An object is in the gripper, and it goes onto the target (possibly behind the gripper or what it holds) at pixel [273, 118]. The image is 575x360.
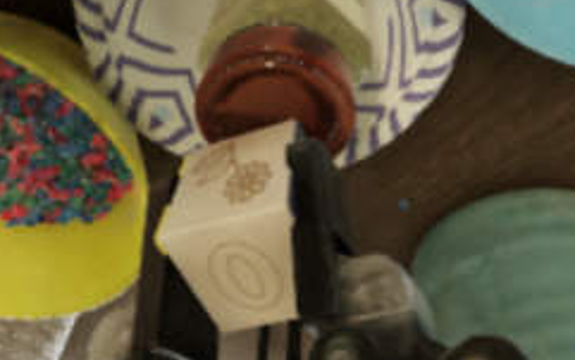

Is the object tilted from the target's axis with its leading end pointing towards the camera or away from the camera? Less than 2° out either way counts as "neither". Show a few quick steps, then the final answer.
If it were straight, the object would be seen about 44° from end-on
It's seen about 40° from end-on
Its back end leans 44 - 40 = 4° towards the camera, so its leading end points away from the camera
Final answer: away
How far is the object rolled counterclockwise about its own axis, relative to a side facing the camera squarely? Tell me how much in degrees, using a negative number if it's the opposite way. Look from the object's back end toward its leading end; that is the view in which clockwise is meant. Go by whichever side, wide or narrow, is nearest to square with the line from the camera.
+31
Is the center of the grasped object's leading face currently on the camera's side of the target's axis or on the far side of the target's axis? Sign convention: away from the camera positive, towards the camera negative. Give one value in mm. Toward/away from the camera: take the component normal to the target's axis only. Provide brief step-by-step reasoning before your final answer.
Leading end at (264, 181), target at (273, 118)
Gap along the axis ≈ 17.7 mm
Pushed straight on, it lands at (271, 136)
Its miss has a component of 18.8 px away from the camera
Scale that way ≈ 2.91 px/mm
Offset = 18.8 / 2.91 = 6.5 mm
Final answer: +6.5
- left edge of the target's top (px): (192, 106)
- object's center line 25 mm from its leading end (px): (252, 257)
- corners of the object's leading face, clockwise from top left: (185, 150), (297, 116), (341, 211), (236, 237)
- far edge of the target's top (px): (265, 177)
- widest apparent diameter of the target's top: 164 px
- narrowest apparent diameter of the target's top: 130 px
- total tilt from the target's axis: 4°
